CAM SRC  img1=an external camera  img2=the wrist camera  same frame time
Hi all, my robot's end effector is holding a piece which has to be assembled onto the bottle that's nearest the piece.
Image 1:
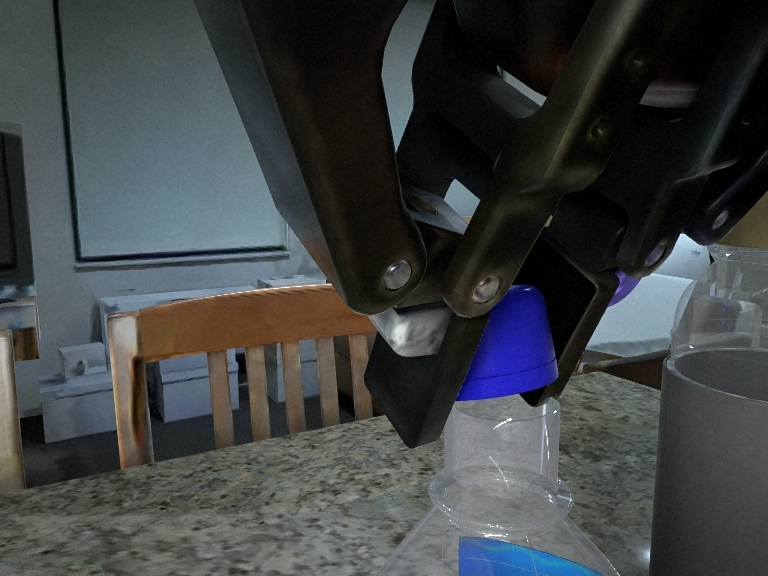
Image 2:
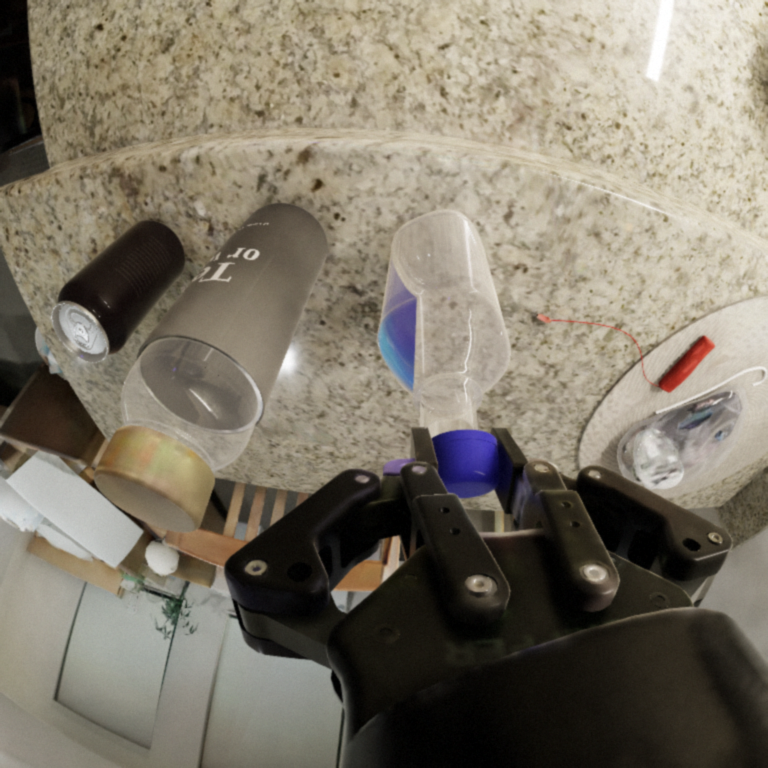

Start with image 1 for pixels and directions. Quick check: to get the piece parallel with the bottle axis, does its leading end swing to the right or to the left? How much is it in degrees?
Left, 10°
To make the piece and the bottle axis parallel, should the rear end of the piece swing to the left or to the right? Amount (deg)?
Right, 10°
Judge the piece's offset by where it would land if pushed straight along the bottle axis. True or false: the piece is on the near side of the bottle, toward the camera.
True
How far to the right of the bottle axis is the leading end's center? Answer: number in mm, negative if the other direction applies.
-3.1
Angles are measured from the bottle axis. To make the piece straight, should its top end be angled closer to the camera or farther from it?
It should be angled closer to the camera.
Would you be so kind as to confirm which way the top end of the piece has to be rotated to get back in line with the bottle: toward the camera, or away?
Toward
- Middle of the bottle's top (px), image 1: (501, 402)
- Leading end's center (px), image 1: (487, 384)
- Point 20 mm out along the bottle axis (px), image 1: (503, 314)
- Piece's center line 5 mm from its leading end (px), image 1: (484, 361)
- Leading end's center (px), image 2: (461, 444)
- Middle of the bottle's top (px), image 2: (448, 435)
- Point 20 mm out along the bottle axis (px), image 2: (449, 475)
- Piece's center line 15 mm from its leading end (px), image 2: (463, 478)
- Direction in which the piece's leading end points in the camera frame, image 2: [0.03, -0.84, 0.54]
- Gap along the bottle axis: 5.4 mm
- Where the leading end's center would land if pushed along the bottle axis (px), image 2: (460, 434)
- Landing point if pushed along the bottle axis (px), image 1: (487, 408)
